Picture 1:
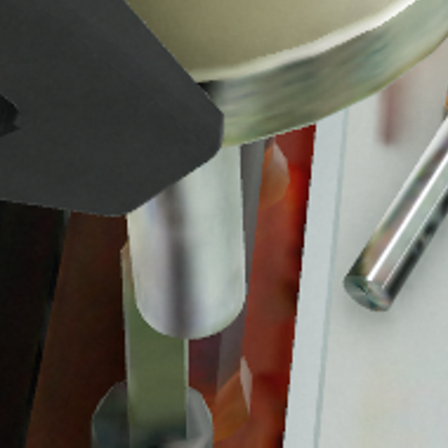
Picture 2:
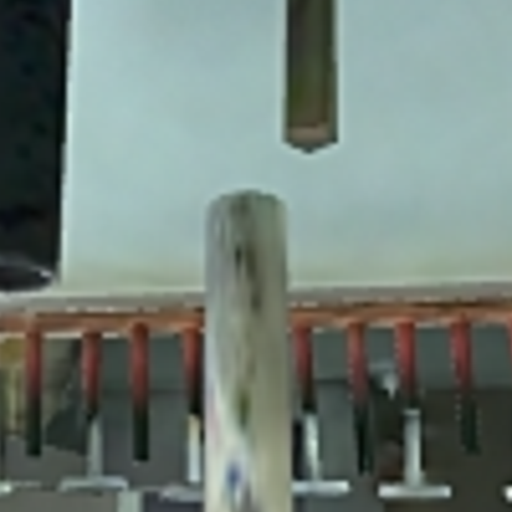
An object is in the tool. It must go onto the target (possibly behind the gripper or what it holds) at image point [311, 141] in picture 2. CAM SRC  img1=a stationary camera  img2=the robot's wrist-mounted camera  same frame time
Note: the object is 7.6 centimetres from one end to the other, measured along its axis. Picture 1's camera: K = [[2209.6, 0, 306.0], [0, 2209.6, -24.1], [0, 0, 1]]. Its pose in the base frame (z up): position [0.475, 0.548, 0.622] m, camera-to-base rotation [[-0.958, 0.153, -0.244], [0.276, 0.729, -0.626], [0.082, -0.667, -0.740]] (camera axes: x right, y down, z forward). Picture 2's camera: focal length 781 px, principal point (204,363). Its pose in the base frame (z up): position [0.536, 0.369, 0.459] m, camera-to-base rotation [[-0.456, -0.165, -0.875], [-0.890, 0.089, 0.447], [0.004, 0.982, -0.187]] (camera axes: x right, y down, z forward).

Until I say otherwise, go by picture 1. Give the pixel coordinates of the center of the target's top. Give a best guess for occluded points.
(154,256)

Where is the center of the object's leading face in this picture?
(190,292)

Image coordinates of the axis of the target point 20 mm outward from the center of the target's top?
(160,153)

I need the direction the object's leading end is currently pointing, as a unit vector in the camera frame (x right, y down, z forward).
[0.01, 0.67, 0.74]

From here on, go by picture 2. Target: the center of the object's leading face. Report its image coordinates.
(247,210)

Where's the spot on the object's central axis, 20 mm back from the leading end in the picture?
(247,334)

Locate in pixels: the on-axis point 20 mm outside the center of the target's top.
(315,271)

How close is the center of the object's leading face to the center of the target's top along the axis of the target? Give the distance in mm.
8.3 mm

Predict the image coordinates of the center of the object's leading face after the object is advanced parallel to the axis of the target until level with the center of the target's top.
(246,160)

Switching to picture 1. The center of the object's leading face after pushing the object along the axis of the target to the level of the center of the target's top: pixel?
(187,332)

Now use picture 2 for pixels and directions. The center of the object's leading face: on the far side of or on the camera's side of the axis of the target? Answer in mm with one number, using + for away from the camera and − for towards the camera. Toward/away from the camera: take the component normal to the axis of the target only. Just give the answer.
5.1

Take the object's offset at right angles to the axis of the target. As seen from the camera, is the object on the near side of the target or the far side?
far

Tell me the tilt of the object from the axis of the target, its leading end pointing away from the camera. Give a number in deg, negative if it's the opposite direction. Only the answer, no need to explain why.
5

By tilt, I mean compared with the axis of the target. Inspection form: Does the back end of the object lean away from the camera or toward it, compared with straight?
The back end leans 5° toward the camera.

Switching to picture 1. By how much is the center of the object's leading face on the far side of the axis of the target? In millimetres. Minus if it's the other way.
-10.2

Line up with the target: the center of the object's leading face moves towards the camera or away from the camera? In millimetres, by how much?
10.2 mm away
